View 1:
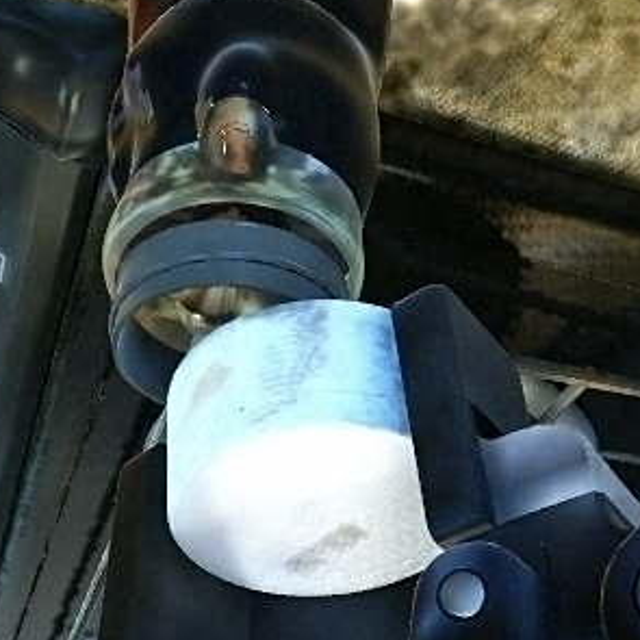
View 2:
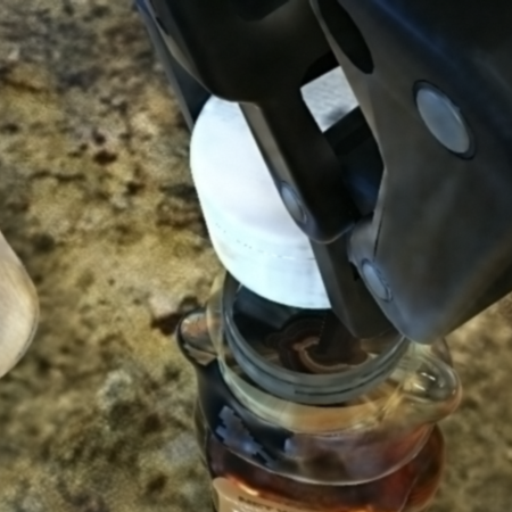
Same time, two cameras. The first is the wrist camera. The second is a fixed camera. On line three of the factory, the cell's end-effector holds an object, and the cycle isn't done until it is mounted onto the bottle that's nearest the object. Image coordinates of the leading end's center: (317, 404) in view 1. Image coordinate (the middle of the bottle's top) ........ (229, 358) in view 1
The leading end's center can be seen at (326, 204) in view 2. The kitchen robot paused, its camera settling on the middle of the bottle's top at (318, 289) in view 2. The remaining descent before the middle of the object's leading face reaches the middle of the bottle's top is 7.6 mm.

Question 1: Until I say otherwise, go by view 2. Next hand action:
Tilt the object's back end 6.5 degrees right and 4.0 degrees toward the camera, pivoting on its leading end. Shift the object 12.5 mm toward the camera. Then guide it straight on.
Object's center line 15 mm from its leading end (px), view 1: (324, 493)
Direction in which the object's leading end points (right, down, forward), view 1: [-0.08, -0.75, 0.66]
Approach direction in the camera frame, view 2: [0.09, 0.40, 0.91]
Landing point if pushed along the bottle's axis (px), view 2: (325, 226)
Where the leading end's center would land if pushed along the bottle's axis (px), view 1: (317, 360)
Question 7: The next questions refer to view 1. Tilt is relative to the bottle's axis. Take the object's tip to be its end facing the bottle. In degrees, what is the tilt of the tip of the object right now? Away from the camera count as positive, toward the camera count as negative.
+6.9°
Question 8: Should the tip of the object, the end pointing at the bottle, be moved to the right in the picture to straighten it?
Yes
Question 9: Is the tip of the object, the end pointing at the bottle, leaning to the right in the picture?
No
